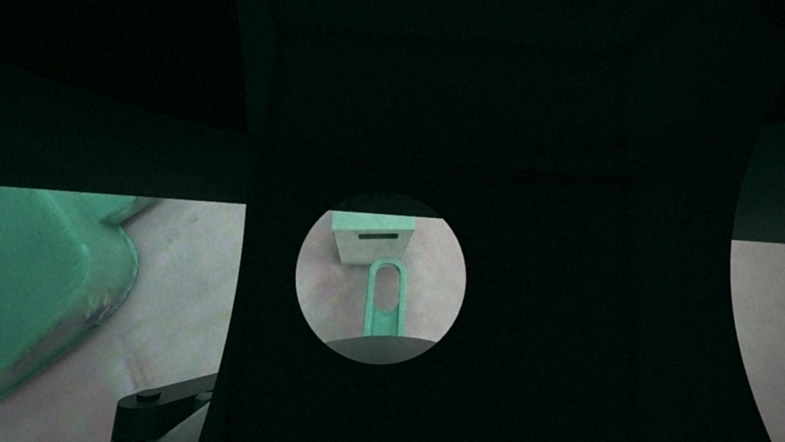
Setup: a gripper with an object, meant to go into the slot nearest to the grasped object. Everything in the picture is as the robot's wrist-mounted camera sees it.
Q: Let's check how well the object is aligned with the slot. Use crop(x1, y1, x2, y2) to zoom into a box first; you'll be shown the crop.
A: crop(310, 170, 470, 330)
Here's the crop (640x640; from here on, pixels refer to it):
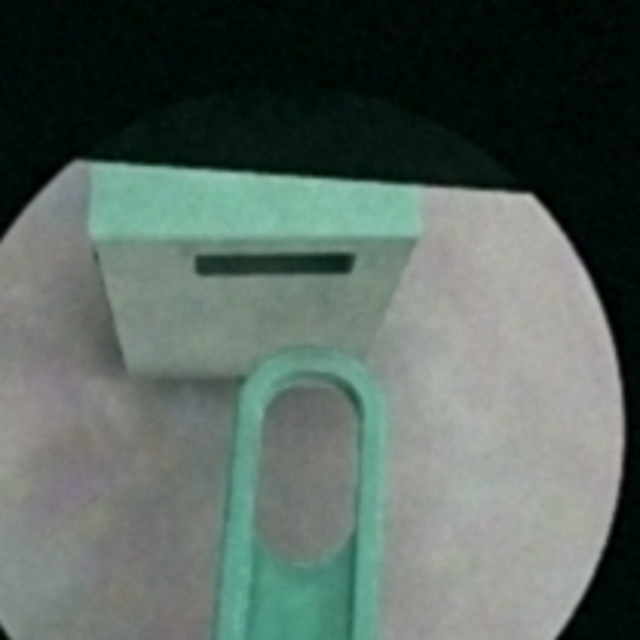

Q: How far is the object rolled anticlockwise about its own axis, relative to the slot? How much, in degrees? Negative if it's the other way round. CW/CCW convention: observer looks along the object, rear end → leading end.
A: 2

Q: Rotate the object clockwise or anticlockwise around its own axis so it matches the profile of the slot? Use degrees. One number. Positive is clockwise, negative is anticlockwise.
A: 2

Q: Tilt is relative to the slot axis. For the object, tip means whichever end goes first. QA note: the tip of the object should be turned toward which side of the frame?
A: Left

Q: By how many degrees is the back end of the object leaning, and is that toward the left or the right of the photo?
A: 6°, toward the left.

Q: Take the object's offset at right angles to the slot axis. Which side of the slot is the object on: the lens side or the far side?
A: the far side

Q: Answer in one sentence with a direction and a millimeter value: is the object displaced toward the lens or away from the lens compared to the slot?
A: It is displaced 9.0 mm away from the lens.

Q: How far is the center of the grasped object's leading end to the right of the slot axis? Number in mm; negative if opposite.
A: 5.3

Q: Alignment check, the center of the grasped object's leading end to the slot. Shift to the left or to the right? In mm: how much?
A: 5.3 mm left

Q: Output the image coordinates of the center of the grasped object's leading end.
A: [314, 351]

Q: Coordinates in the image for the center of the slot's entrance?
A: [274, 264]

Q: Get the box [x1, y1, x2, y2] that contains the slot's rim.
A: [193, 253, 357, 275]

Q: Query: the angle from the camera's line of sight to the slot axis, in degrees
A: 72

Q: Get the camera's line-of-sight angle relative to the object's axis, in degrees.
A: 76

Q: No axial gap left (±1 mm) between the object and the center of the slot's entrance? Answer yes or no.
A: No

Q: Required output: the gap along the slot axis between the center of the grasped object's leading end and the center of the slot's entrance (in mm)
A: 10.1

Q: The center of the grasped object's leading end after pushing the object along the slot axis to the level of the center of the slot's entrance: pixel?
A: [312, 283]

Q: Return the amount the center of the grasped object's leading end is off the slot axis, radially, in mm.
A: 10.5
